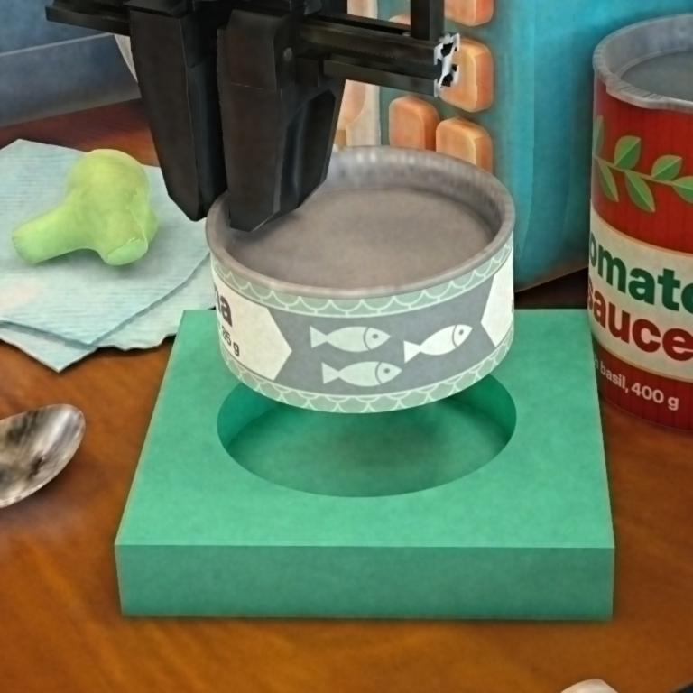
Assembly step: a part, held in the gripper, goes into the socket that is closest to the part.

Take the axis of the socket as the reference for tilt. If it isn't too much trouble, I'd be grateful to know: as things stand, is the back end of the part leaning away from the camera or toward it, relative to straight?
Toward
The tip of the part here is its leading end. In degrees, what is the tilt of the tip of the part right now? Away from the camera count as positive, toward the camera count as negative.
+4°
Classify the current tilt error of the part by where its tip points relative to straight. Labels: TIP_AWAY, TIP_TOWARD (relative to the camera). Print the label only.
TIP_AWAY
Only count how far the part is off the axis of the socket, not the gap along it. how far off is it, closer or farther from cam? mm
farther, 6.2 mm
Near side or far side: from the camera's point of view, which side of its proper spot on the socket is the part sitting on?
Far side
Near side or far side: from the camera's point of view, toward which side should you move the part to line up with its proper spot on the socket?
Near side
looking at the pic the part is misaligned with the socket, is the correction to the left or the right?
to the left
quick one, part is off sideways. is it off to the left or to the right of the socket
to the right
